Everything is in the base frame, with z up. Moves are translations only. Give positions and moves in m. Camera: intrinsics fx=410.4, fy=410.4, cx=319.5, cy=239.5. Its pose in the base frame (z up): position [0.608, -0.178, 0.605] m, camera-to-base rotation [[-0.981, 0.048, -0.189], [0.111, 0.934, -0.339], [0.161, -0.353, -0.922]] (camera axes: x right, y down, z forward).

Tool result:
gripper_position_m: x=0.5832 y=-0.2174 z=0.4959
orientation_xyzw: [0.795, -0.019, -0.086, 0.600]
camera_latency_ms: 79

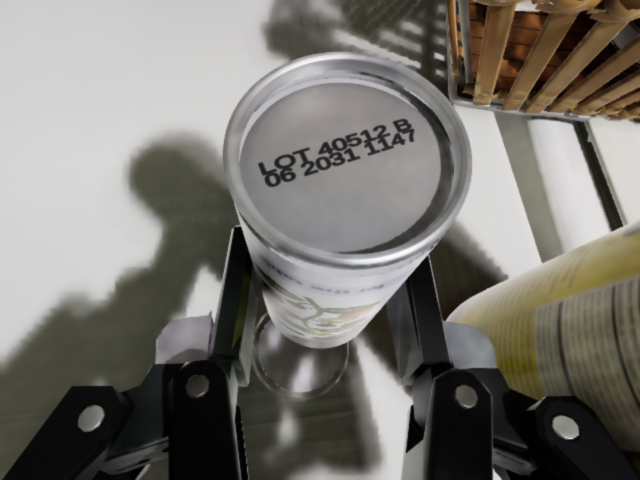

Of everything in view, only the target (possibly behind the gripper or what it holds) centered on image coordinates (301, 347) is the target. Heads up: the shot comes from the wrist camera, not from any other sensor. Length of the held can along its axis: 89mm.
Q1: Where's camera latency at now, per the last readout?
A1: 79 ms
